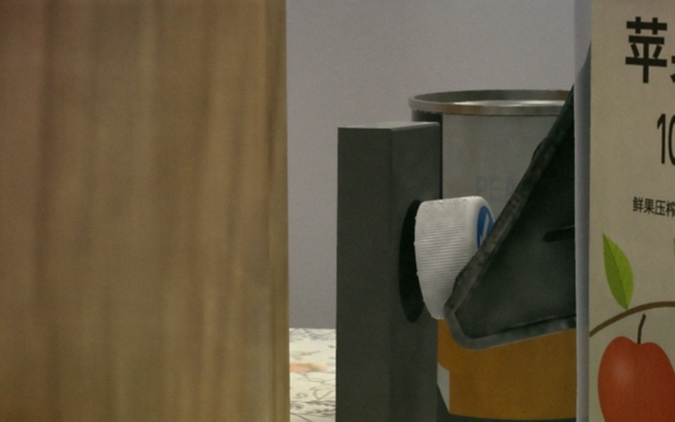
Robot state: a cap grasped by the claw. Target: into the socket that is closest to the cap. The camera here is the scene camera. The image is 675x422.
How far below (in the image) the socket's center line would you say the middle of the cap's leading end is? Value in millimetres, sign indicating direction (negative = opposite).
0

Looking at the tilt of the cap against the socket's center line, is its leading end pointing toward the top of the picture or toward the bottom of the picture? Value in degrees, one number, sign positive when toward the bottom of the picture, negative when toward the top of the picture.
8

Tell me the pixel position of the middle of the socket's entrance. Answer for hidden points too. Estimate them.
[415, 261]

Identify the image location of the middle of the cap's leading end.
[429, 260]

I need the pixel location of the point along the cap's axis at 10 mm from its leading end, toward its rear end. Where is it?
[468, 256]

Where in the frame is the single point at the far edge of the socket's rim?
[430, 261]

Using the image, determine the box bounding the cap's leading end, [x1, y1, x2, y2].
[413, 201, 445, 319]

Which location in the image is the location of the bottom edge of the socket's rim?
[412, 322]

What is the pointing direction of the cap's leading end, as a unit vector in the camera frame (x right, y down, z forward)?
[-0.95, 0.11, 0.28]

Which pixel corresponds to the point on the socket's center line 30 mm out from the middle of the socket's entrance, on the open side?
[530, 265]

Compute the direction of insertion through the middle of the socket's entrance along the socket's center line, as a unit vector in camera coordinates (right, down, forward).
[-0.96, -0.03, 0.29]

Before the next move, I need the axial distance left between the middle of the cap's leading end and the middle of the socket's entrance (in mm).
4 mm

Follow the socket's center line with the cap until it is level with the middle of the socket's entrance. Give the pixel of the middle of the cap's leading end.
[414, 259]
